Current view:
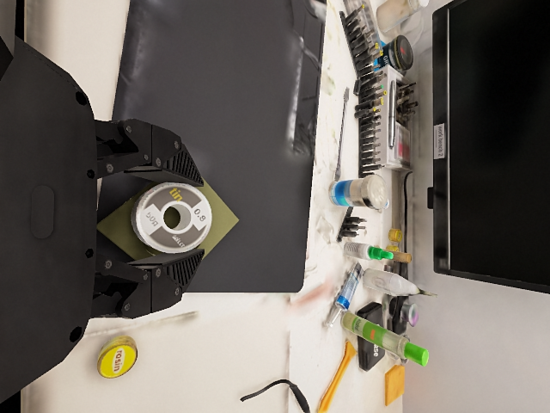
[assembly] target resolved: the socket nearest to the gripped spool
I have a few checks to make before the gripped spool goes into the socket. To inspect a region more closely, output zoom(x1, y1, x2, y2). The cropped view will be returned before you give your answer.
zoom(100, 120, 250, 270)
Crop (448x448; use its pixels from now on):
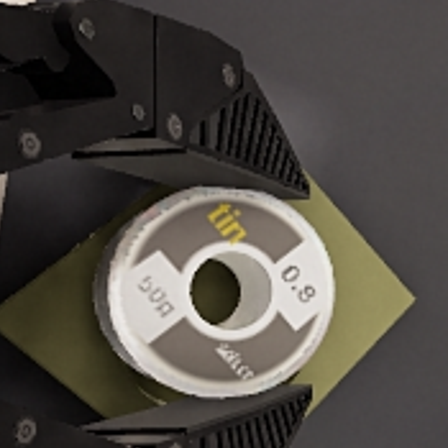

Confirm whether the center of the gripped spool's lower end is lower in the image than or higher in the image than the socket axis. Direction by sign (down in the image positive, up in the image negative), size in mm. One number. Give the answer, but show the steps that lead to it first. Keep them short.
Leading end at (204, 292), socket at (222, 325)
Gap along the axis ≈ 3.9 mm
Pushed straight in, it lands at (201, 291)
Its miss has a component of 33.9 px up in the image
Scale that way ≈ 3.24 px/mm
Offset = 33.9 / 3.24 = 10.5 mm
So: -10.5
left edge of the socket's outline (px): (113, 329)
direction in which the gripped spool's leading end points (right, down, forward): [-0.62, 0.03, 0.79]
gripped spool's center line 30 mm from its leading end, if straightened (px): (227, 295)
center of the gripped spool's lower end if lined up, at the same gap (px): (225, 325)
